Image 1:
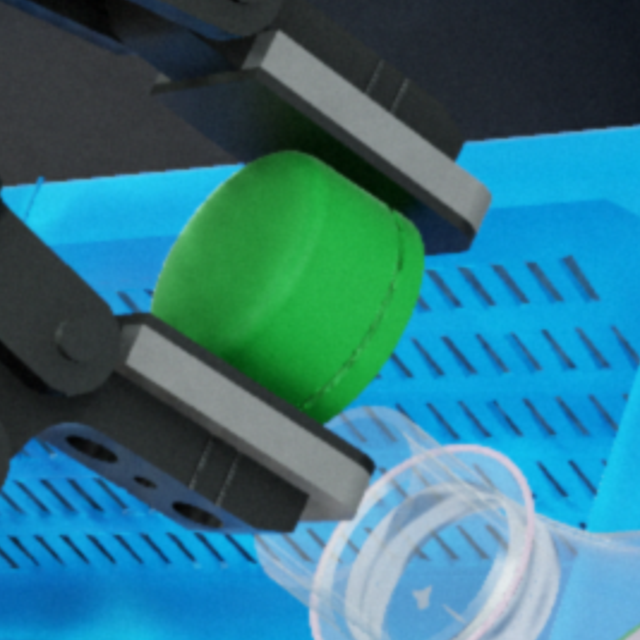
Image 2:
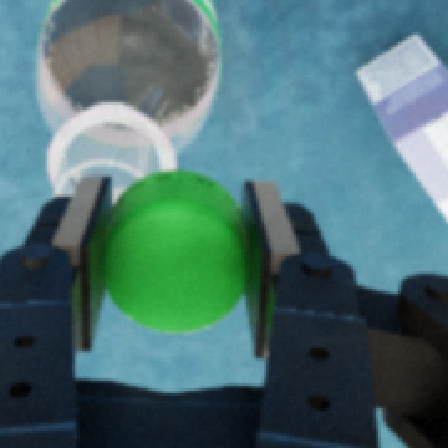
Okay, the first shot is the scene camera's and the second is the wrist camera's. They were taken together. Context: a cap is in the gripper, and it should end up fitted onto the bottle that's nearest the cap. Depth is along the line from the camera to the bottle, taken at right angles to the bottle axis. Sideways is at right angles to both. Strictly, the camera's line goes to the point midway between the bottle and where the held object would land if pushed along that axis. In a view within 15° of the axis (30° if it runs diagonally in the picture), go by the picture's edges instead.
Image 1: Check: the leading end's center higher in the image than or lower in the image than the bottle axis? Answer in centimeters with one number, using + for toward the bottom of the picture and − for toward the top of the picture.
-1.51
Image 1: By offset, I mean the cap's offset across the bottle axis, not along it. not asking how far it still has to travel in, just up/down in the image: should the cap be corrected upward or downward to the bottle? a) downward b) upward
a
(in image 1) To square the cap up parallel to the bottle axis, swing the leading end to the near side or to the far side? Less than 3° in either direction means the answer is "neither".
far side
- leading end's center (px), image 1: (334, 326)
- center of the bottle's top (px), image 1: (338, 496)
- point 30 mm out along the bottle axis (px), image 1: (180, 368)
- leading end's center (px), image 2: (176, 234)
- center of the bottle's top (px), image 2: (105, 204)
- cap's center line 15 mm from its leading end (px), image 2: (174, 267)
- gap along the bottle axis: 1.13 cm
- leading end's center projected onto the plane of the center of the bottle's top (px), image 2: (176, 205)
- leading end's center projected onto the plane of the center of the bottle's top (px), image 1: (391, 374)
